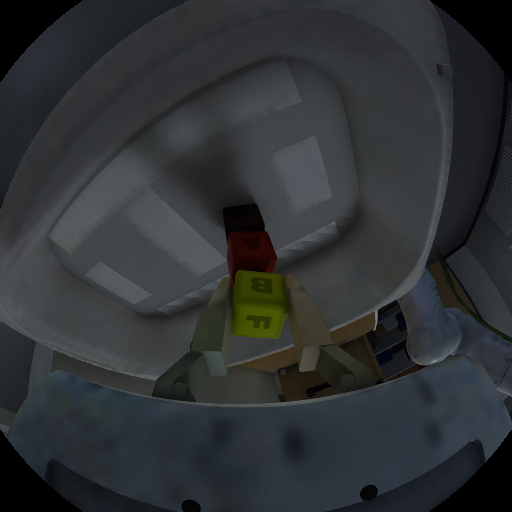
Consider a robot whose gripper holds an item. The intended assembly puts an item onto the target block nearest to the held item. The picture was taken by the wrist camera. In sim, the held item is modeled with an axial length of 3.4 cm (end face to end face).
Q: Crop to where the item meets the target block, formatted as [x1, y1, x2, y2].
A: [200, 220, 330, 350]
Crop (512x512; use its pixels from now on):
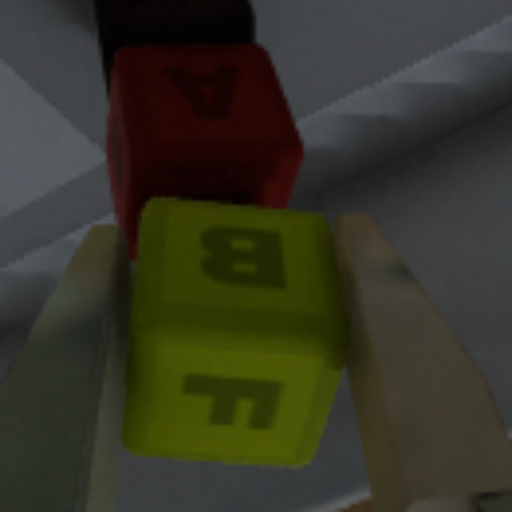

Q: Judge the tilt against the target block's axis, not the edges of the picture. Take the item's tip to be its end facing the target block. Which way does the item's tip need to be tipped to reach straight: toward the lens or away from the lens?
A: Toward the lens, by 19°.

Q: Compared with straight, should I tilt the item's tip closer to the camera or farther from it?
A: Closer to the camera.

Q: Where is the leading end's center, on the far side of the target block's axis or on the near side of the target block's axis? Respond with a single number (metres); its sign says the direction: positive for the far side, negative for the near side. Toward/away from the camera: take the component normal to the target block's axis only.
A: 0.000

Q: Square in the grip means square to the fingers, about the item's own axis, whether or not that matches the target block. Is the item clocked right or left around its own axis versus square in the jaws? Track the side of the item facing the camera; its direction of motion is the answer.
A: right

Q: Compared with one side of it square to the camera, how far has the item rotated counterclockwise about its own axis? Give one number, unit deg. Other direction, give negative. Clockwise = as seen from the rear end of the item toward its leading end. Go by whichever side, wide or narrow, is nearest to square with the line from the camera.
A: -9

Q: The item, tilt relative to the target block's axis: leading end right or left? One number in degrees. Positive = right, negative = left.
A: 8

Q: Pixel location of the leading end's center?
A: (226, 271)

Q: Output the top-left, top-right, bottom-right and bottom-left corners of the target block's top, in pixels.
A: (140, 165), (306, 156), (272, 254), (127, 266)

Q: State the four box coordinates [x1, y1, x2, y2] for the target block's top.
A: [127, 156, 306, 266]

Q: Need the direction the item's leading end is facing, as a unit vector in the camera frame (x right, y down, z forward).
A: [-0.01, -0.50, 0.86]

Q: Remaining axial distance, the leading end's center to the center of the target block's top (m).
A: 0.014 m

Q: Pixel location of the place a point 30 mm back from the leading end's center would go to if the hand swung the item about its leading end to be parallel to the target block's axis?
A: (263, 412)

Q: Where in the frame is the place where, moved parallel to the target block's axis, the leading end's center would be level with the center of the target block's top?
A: (211, 214)

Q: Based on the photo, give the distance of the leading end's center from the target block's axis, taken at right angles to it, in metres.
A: 0.000 m
